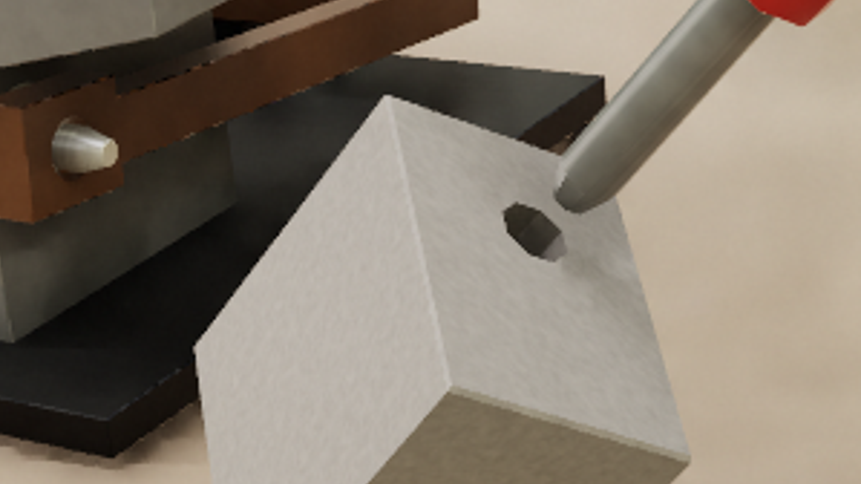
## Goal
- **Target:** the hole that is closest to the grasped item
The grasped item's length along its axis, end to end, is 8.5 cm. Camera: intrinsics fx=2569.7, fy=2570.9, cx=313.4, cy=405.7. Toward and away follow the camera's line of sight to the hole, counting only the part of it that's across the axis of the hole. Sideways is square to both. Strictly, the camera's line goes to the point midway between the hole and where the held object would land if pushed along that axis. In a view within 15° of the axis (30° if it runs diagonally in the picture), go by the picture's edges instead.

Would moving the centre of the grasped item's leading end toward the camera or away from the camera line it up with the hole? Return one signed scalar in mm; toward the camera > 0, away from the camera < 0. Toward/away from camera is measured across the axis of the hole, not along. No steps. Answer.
2.2
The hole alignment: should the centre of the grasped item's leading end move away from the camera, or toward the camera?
toward
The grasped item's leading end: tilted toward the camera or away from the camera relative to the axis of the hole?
away
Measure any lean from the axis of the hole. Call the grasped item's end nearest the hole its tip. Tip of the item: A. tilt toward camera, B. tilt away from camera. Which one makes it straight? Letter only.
A
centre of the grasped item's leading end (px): (568, 199)
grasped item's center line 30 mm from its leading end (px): (709, 39)
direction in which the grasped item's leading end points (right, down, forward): [-0.49, 0.58, 0.65]
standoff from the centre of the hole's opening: 5.4 mm
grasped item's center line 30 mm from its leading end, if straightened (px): (710, 33)
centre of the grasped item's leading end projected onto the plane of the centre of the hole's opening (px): (544, 227)
